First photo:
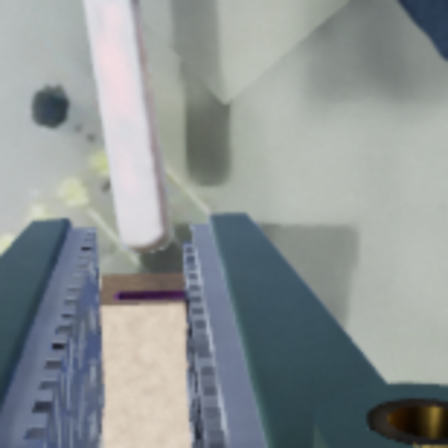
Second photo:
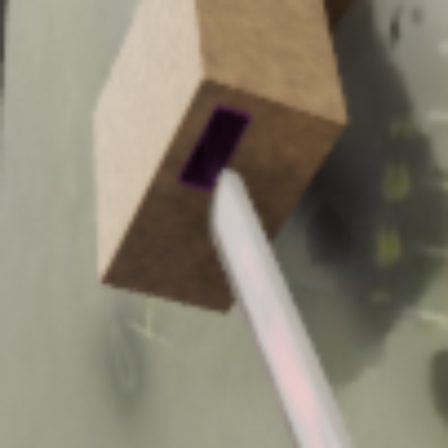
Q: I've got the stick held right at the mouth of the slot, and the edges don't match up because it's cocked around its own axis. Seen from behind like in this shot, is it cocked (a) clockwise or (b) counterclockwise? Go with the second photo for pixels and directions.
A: b
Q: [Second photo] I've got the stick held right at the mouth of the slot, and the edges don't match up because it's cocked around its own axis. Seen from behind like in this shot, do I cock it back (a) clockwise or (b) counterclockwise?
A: a
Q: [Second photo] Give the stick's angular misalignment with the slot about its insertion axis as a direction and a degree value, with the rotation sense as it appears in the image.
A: anticlockwise 12 deg
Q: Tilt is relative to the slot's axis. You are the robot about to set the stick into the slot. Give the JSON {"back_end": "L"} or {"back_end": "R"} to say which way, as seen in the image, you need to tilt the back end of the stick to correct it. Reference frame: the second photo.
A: {"back_end": "L"}
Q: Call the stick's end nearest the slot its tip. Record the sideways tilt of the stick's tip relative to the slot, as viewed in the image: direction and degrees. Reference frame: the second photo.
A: Left, 11°
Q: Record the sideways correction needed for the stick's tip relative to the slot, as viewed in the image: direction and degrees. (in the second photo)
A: Right, 11°
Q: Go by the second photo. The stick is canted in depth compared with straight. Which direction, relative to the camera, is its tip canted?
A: Away from the camera
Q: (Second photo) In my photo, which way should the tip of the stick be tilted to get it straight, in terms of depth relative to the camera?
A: Toward the camera
